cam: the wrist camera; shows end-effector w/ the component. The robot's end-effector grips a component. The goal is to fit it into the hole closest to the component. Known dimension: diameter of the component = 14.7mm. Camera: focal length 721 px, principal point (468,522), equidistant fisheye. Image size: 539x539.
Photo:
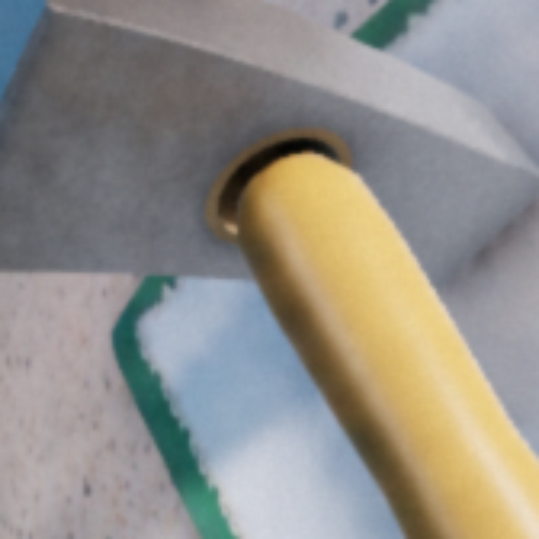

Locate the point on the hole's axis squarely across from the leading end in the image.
(298,219)
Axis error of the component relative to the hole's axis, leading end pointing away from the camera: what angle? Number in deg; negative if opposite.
-3.0
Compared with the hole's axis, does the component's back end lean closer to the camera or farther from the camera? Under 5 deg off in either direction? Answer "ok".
ok
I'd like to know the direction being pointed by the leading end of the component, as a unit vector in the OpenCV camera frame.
[-0.51, -0.85, 0.11]
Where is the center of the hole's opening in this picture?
(280,189)
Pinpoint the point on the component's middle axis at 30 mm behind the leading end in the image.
(422,416)
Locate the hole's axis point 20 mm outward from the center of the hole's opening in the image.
(356,314)
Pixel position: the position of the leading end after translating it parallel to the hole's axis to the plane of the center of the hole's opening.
(263,155)
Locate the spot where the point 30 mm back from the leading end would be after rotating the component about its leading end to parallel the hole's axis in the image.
(421,411)
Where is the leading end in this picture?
(282,185)
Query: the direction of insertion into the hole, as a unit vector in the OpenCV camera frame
[-0.51, -0.85, 0.16]
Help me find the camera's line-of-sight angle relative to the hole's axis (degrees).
50.5 deg
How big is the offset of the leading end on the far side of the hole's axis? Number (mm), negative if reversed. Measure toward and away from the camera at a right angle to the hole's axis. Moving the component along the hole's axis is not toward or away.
-7
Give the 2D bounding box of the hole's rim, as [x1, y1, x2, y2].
[218, 138, 340, 236]
